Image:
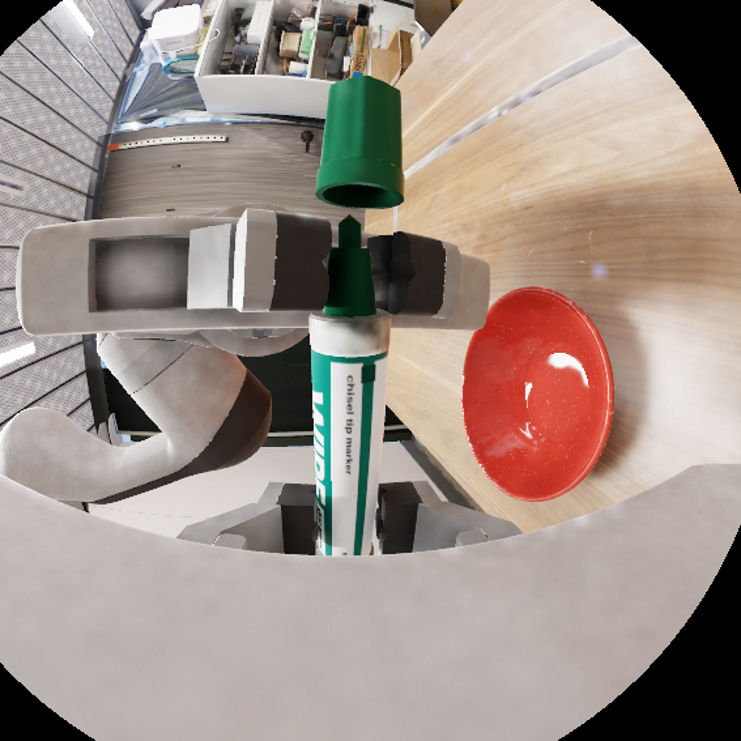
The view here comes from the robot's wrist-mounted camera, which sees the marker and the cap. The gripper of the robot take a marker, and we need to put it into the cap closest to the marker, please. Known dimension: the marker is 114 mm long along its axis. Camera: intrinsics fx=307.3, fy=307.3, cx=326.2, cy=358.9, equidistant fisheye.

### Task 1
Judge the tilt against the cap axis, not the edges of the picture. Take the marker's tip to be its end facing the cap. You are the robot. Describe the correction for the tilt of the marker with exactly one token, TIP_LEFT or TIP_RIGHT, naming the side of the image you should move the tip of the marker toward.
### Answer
TIP_RIGHT

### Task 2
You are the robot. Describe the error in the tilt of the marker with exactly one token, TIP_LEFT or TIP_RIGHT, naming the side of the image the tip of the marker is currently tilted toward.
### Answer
TIP_LEFT

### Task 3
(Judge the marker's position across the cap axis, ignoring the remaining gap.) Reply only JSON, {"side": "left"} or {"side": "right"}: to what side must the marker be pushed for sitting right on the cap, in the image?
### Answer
{"side": "right"}

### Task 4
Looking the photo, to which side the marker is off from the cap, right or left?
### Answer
Left

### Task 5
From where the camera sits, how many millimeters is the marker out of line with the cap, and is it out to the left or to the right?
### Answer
1.9 mm, to the left

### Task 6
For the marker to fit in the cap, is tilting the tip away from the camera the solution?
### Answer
Yes

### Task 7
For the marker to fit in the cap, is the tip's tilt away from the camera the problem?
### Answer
No

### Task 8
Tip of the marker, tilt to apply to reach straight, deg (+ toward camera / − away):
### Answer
-7°
